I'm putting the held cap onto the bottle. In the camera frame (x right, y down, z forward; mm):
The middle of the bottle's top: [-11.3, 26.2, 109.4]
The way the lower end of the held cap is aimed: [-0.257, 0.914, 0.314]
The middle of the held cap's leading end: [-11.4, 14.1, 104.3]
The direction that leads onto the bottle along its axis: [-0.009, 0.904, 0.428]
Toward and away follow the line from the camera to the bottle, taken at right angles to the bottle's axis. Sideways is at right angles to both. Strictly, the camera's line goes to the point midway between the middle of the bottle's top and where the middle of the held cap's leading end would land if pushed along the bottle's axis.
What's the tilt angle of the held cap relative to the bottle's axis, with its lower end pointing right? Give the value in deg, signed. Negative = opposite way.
-15
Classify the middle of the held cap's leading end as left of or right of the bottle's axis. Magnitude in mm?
Left, 0.2 mm
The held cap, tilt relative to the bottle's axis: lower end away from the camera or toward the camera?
Toward
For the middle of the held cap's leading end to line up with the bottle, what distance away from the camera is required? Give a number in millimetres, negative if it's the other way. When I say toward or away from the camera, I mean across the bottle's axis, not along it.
-0.6
